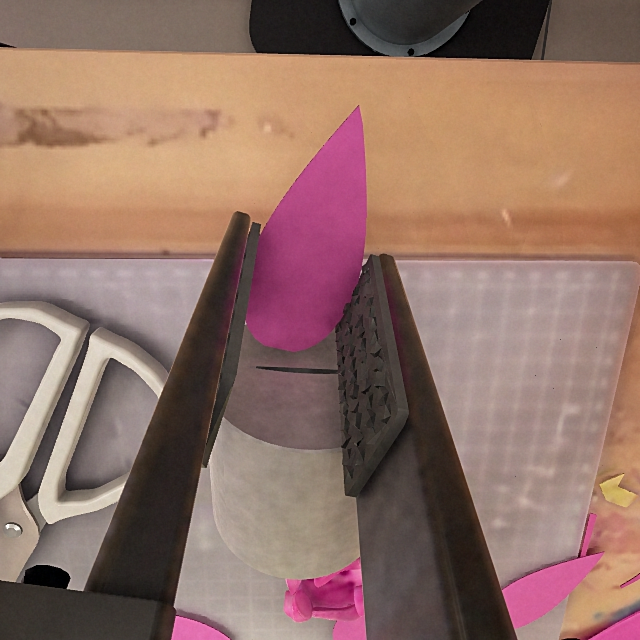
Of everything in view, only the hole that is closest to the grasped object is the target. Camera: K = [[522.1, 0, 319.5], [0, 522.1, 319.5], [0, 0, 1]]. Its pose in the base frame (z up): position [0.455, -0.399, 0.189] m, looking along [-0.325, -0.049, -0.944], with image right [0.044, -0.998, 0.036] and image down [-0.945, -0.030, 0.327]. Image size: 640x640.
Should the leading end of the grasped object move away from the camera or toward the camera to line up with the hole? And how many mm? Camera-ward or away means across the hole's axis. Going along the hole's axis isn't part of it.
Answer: 5.5 mm toward
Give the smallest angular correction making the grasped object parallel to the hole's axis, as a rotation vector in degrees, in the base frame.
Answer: [-3, 4, 12]
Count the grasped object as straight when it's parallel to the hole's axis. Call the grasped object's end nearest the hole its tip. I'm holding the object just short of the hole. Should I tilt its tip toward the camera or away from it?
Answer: Toward the camera.
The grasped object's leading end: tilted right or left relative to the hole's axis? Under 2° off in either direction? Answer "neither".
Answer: Left
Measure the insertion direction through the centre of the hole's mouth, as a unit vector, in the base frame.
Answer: [-0.96, 0.02, -0.28]
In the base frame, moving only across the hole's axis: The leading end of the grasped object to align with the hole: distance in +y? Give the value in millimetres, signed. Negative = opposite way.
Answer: -7.9
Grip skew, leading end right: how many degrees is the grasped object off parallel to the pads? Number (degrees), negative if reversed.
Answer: 2
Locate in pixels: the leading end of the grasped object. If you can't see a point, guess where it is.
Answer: (279, 348)
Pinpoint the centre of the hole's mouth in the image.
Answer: (308, 370)
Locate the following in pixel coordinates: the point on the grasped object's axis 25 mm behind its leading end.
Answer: (304, 272)
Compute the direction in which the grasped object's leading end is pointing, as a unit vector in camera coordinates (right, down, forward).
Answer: [-0.28, 0.75, 0.60]
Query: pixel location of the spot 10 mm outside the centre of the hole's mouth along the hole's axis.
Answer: (310, 340)
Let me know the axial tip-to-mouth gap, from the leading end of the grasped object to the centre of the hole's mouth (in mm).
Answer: 2.6
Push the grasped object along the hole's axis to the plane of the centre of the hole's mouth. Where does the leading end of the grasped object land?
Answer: (278, 355)
